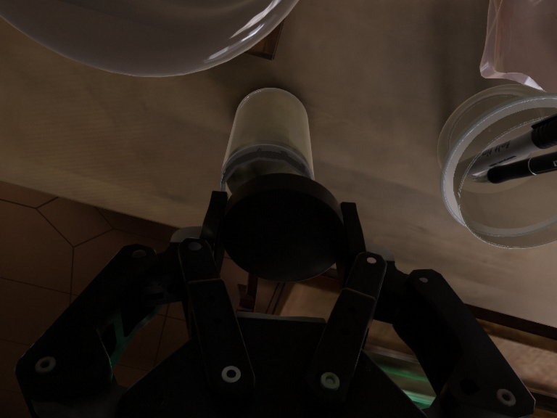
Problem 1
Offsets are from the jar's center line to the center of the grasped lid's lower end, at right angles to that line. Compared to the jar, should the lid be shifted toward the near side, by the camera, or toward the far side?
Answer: Toward the far side, 4.4 mm.
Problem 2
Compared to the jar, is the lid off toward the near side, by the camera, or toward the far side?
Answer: Toward the near side, 4.4 mm.
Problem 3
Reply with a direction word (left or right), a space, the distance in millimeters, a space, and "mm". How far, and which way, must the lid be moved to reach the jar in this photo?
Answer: left 8.9 mm
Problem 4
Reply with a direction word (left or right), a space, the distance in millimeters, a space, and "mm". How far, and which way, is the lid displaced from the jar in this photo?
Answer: right 8.9 mm
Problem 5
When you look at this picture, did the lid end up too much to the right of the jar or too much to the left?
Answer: right
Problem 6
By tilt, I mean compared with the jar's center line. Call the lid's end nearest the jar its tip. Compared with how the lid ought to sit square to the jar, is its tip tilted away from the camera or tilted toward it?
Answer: Toward it
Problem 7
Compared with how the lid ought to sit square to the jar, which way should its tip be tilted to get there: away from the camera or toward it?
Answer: Away from the camera
